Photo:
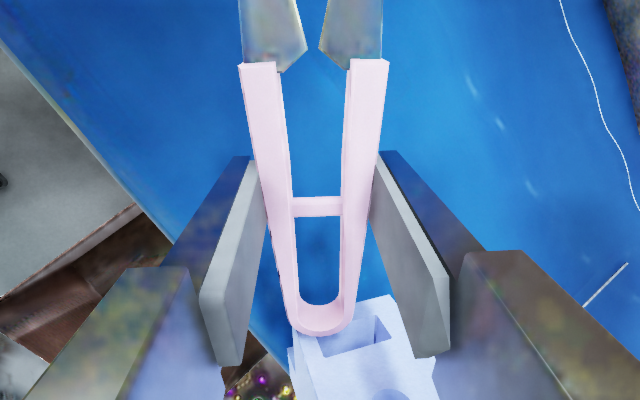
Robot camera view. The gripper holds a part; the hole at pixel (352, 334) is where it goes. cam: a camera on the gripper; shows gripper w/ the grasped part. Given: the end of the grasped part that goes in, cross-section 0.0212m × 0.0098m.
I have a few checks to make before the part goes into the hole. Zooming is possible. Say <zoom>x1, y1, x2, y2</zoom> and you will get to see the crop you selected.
<zoom>170, 10, 560, 400</zoom>
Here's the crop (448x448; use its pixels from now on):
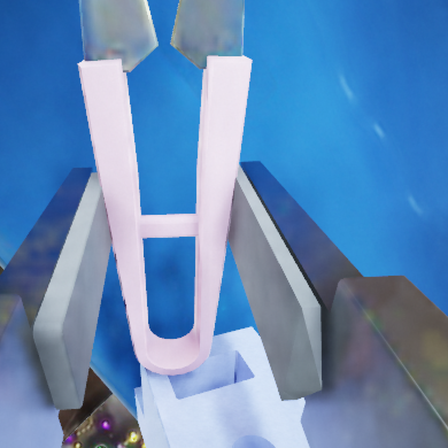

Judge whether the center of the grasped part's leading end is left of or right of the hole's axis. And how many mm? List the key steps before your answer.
Leading end at [172, 360], hole at [209, 372]
Gap along the axis ≈ 2.4 mm
Pushed straight in, it lands at [172, 367]
Its miss has a component of 36.6 px left
Scale that way ≈ 3.63 px/mm
Offset = 36.6 / 3.63 = 10.1 mm
Answer: left, 10.1 mm

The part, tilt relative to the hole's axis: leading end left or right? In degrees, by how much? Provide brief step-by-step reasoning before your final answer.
Leading end at [172, 360]
50 mm back along its center line: [168, 199]
If it were straight, that would be at [166, 187]
The difference has a component of 3.6 px right
At about 4.65 px/mm, that's 3.6 / 4.65 = 0.8 mm
Its rear end leans asin(0.8 / 50) = 1° that way, so its leading end points left
Answer: left, 1°

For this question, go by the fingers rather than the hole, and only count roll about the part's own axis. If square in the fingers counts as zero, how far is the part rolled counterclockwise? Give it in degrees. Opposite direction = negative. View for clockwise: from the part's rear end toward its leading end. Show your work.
Across its leading end, its midline runs from [154, 361] to [190, 360]
Square in the fingers, that would run from [154, 361] to [190, 359]
So it's rolled about 1° clockwise
Answer: -1

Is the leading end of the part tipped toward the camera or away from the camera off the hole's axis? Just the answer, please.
away

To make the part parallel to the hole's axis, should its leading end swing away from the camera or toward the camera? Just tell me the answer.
toward

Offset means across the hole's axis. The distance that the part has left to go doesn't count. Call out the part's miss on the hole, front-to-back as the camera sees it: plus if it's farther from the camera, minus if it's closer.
+1.8 mm

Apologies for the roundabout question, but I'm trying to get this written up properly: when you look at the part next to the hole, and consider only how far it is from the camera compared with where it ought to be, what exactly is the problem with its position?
It's too far from the camera

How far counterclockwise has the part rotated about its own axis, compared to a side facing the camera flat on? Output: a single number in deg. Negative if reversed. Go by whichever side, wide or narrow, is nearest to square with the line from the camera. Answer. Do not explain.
1

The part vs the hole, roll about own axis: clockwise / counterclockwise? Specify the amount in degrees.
clockwise, 16°

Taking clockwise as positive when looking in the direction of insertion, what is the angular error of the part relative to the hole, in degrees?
16°

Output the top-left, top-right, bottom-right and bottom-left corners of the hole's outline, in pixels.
[164, 368], [237, 349], [255, 377], [177, 400]

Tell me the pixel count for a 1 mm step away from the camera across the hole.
2.9

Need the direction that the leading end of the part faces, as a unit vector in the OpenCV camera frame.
[0.02, 0.87, 0.50]

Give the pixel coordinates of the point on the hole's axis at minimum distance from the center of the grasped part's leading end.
[209, 366]
